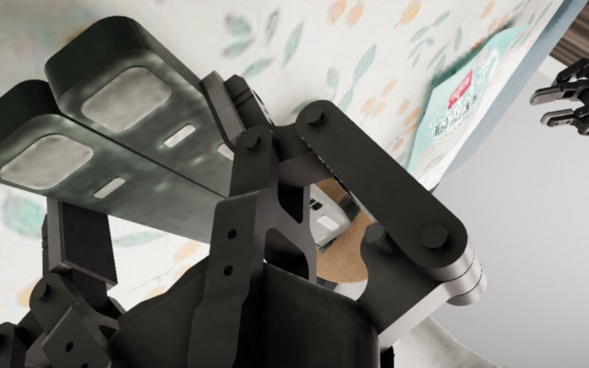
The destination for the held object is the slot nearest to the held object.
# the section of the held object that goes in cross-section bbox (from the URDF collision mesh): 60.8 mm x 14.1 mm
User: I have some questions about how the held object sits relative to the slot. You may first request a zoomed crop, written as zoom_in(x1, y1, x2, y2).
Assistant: zoom_in(90, 28, 430, 368)
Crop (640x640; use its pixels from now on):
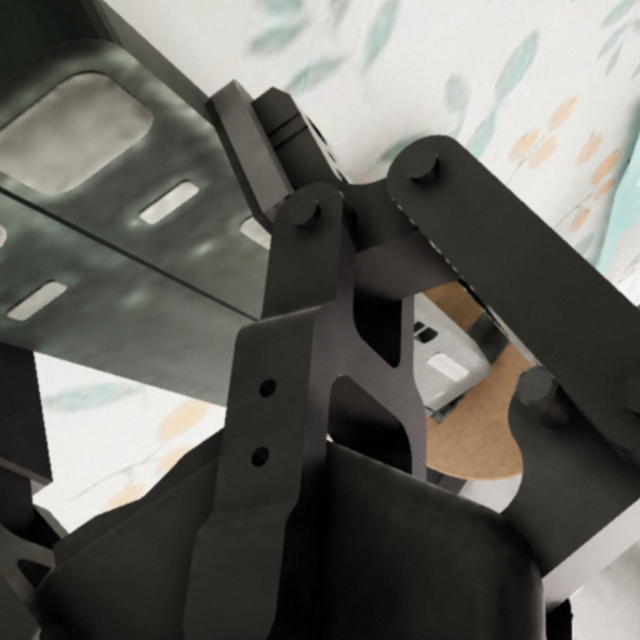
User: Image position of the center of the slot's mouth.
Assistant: (478, 348)
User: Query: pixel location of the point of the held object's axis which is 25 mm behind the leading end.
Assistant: (409, 388)
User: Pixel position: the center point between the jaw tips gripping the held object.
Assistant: (111, 229)
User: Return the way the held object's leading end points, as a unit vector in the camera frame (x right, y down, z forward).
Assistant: [0.32, 0.25, 0.91]
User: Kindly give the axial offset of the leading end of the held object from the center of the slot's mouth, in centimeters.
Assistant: 0.57
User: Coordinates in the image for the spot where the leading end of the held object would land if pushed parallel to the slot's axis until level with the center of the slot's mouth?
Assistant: (431, 398)
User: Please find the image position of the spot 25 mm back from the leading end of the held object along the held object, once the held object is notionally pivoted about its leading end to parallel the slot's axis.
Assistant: (404, 397)
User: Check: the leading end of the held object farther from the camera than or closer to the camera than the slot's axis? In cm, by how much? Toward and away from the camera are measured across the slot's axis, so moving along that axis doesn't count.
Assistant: 1.89 cm farther
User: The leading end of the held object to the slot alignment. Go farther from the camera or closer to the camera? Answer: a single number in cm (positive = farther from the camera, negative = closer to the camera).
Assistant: -1.89
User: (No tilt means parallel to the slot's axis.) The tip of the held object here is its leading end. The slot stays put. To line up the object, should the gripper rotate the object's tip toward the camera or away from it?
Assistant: Rotate the tip 4° toward the camera.
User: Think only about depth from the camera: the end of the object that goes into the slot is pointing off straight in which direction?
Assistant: Away from the camera
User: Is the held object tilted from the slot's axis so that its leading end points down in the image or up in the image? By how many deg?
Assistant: 9 degrees down
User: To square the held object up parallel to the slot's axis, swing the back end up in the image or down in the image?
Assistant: down
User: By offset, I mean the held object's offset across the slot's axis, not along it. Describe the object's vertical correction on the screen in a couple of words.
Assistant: Move it up
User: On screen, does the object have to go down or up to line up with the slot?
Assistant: Up
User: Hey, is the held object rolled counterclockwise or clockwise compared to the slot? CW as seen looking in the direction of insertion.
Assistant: clockwise
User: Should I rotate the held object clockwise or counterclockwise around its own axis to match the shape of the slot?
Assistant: counterclockwise
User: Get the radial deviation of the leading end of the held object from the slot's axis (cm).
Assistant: 2.91
